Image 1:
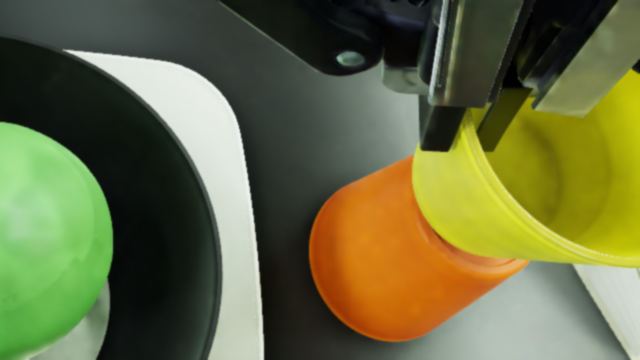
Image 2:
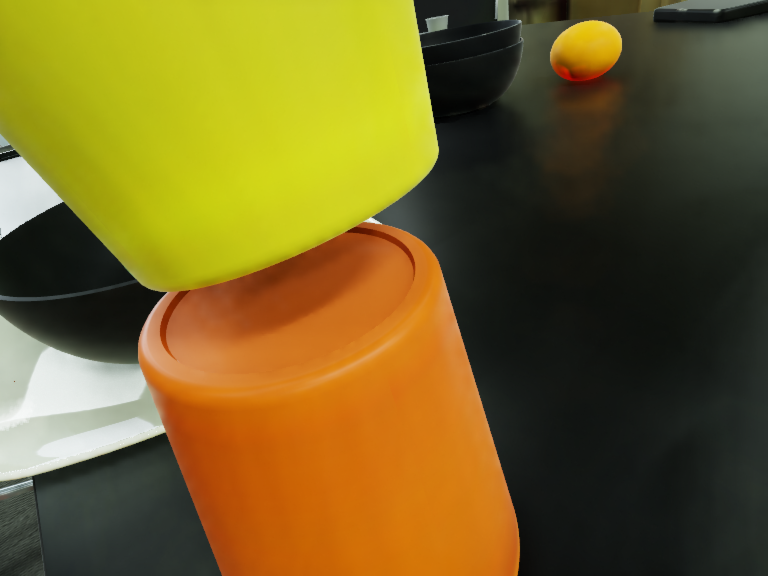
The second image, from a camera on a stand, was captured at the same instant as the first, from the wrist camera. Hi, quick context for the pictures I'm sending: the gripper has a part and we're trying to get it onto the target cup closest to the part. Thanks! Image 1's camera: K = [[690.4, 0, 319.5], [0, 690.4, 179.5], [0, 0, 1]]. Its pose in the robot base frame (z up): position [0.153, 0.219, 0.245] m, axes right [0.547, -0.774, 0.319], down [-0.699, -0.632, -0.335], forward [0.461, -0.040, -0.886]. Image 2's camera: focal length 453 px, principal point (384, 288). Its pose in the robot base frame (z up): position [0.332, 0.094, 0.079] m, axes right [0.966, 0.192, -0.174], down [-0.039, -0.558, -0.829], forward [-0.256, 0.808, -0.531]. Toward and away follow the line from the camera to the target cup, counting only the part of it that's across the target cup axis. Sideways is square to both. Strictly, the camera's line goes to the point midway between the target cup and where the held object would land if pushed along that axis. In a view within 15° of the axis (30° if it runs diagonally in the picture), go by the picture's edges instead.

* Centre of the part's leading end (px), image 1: (486, 179)
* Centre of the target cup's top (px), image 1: (480, 204)
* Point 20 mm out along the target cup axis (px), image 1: (512, 186)
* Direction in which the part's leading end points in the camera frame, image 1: [-0.14, 0.22, 0.96]
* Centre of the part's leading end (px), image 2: (294, 212)
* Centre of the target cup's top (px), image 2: (289, 283)
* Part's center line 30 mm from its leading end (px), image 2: (208, 33)
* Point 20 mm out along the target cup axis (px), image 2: (253, 178)
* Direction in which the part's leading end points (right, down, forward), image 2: [0.36, 0.84, 0.41]
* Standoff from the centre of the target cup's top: 11.1 mm
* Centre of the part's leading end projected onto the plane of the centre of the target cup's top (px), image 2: (310, 265)
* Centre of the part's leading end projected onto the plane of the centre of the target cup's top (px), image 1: (470, 189)
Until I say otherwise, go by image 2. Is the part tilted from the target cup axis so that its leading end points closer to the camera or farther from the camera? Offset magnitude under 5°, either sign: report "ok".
Closer
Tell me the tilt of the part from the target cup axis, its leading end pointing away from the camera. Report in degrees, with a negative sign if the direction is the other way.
-9
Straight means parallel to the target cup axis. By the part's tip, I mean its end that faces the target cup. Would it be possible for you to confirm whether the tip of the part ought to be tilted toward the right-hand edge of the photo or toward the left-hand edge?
It ought to be tilted toward the left-hand edge.
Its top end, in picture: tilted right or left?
left
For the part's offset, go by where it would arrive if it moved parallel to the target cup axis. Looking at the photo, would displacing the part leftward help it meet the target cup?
Yes
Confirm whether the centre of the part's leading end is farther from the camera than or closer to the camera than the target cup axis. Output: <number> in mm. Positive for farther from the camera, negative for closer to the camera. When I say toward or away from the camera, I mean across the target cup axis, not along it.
4.4
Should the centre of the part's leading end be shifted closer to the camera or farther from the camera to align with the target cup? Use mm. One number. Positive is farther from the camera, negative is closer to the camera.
-4.4
